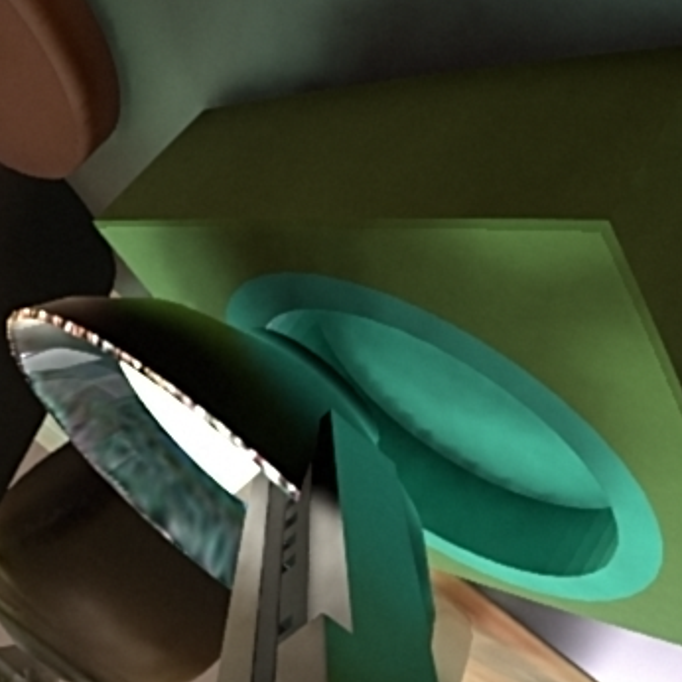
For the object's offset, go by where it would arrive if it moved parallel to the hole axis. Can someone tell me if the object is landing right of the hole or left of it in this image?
It's landing left of it.
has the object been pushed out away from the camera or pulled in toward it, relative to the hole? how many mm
pulled in toward the camera, 6.9 mm
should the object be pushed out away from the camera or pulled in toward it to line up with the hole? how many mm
pushed out away from the camera, 6.9 mm
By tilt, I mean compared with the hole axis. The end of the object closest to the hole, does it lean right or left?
It leans right.
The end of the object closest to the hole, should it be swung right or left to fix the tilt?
It should be swung left.
